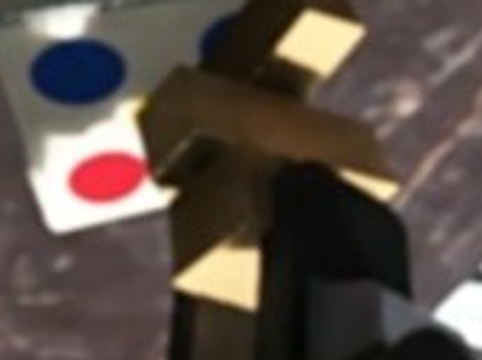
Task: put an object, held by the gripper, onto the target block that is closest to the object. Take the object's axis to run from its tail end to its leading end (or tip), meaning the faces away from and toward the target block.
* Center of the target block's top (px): [281, 187]
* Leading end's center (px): [285, 210]
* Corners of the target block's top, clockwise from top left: [194, 129], [401, 186], [354, 234], [147, 187]
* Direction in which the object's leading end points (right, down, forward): [-0.18, -0.71, 0.68]
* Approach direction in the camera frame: [-0.31, -0.68, 0.66]
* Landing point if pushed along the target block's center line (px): [280, 197]
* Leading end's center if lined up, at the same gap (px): [286, 200]

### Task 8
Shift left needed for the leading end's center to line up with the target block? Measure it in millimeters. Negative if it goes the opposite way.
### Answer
-0.7

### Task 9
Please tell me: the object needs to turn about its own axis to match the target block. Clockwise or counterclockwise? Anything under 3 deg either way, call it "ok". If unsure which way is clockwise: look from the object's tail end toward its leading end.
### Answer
Counterclockwise

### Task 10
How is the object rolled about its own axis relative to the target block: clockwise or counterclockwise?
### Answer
Clockwise

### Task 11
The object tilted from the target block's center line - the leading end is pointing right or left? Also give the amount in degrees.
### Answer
Right, 7 deg
